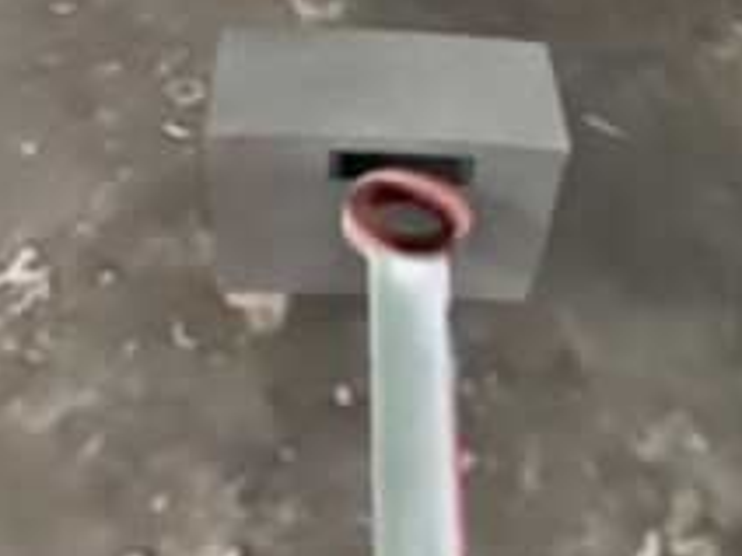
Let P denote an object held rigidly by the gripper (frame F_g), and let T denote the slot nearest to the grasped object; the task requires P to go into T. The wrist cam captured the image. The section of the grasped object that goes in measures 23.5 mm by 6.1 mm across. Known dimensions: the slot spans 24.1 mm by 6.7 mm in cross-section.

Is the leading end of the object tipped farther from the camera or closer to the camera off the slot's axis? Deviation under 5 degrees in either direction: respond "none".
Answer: none
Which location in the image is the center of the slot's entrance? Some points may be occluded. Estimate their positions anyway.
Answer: (402, 167)
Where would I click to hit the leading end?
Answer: (404, 180)
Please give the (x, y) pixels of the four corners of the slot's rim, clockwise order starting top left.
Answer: (341, 152), (465, 158), (461, 183), (339, 177)
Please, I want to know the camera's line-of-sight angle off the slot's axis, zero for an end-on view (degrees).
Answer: 39
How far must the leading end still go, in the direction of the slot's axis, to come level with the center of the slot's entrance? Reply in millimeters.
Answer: 4 mm
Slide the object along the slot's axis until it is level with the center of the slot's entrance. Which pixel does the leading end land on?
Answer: (403, 168)
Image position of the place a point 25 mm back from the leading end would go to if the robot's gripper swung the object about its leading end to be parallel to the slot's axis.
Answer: (409, 265)
